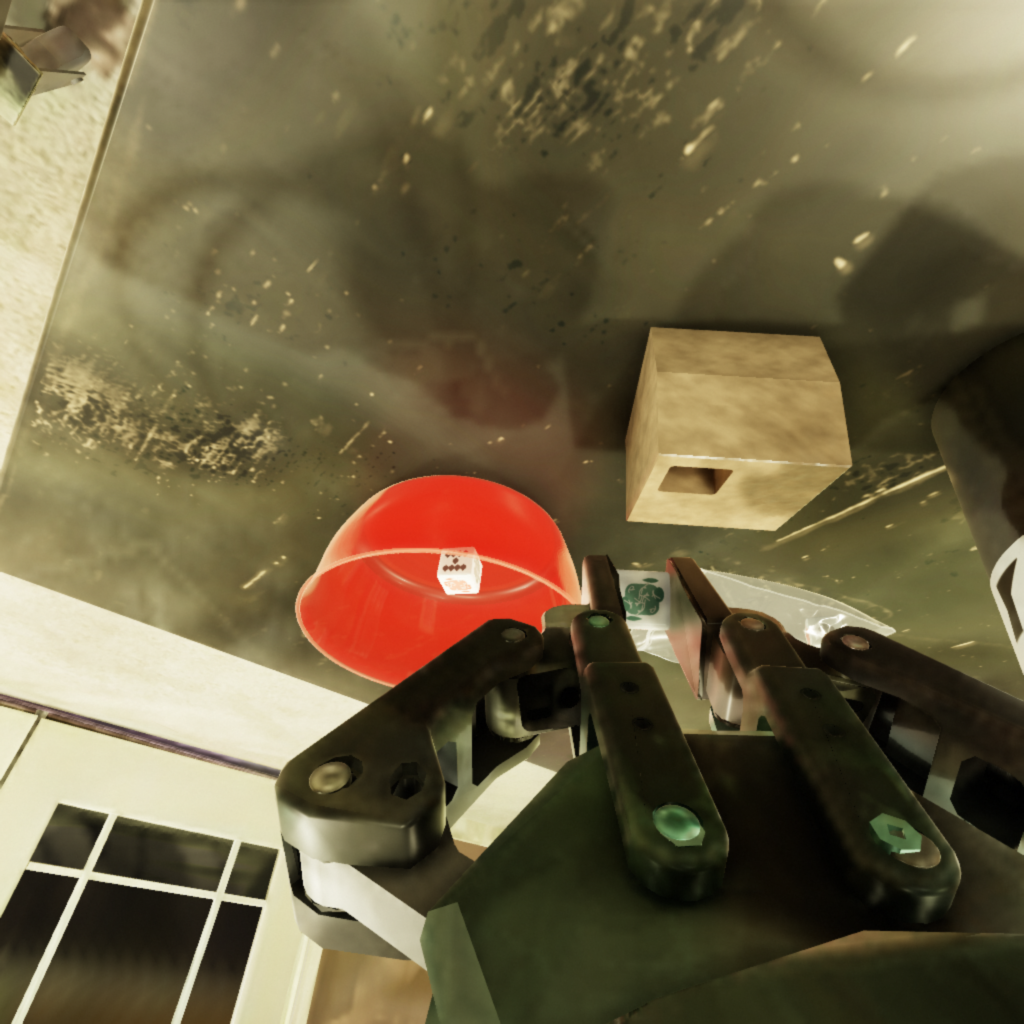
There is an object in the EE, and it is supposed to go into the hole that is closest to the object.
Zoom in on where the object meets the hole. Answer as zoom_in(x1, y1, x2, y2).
zoom_in(510, 410, 810, 710)
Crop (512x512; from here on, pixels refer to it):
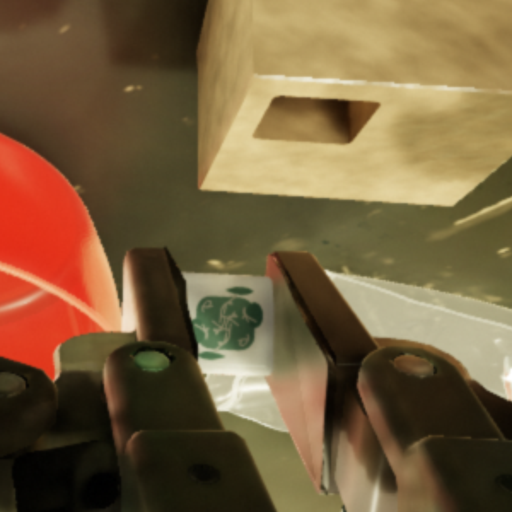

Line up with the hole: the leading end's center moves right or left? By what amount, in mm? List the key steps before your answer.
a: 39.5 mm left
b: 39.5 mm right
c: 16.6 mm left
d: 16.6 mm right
Leading end at [216, 278], hole at [313, 121]
Gap along the axis ≈ 26.3 mm
Pushed straight in, it lands at [215, 135]
Its miss has a component of 98.4 px left
Scale that way ≈ 5.94 px/mm
Offset = 98.4 / 5.94 = 16.6 mm
Final answer: d

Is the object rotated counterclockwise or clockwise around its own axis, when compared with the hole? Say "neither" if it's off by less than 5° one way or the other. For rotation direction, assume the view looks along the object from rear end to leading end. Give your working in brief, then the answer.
Across its leading end, its midline runs from [168, 275] to [263, 280]
Matched to the hole, that would run from [168, 275] to [263, 280]
So it's rolled about 0°
Final answer: neither

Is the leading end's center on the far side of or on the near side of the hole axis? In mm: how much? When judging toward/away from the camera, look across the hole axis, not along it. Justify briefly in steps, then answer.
Leading end at [216, 278], hole at [313, 121]
Gap along the axis ≈ 26.3 mm
Pushed straight in, it lands at [215, 135]
Its miss has a component of 10.8 px to the far side
Scale that way ≈ 2.38 px/mm
Offset = 10.8 / 2.38 = 4.5 mm
Final answer: Far side, 4.5 mm

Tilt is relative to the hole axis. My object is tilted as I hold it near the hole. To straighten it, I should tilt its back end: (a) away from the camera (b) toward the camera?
b

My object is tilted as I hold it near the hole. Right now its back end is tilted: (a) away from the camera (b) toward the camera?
a

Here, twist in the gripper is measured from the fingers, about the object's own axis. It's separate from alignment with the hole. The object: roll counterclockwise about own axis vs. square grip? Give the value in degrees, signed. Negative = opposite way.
0

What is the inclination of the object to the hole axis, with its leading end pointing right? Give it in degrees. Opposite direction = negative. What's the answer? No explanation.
2

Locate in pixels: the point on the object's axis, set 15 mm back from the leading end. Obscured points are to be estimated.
[214, 368]

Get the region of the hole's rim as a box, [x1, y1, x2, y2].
[250, 95, 383, 145]

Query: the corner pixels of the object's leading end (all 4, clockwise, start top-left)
[161, 279], [175, 271], [275, 276], [252, 284]

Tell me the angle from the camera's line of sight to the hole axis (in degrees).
65°

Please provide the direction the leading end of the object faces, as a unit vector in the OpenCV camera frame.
[0.05, -0.98, 0.19]
